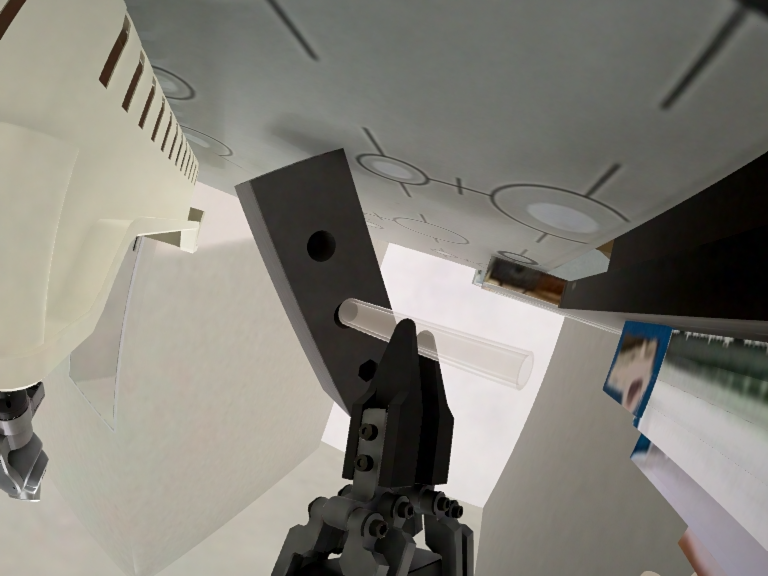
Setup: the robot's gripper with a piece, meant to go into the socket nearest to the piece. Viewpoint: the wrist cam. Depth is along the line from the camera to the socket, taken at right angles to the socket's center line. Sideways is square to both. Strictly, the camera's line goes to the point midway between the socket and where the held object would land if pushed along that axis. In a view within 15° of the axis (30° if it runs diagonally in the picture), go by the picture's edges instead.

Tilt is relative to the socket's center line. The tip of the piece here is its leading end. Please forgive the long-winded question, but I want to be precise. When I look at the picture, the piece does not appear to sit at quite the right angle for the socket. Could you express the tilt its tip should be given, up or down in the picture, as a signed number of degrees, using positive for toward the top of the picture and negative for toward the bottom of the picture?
+6°
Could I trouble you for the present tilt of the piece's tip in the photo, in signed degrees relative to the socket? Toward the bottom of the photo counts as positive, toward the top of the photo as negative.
+6°
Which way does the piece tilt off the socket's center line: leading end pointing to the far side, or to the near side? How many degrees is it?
near side, 5°
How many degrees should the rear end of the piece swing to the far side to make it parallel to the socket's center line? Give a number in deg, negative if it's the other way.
-5
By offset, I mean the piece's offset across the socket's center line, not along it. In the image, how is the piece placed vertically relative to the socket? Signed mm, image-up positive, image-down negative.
+2.0 mm
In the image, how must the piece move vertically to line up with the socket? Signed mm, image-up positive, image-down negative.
-2.0 mm
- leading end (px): (349, 311)
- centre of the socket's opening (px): (346, 314)
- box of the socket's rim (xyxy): [333, 300, 359, 328]
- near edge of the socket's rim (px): (335, 308)
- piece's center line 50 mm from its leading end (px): (432, 340)
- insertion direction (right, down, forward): [-0.57, -0.22, 0.79]
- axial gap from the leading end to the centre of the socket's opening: 2.0 mm
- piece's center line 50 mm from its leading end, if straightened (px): (418, 349)
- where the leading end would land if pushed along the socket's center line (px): (347, 310)
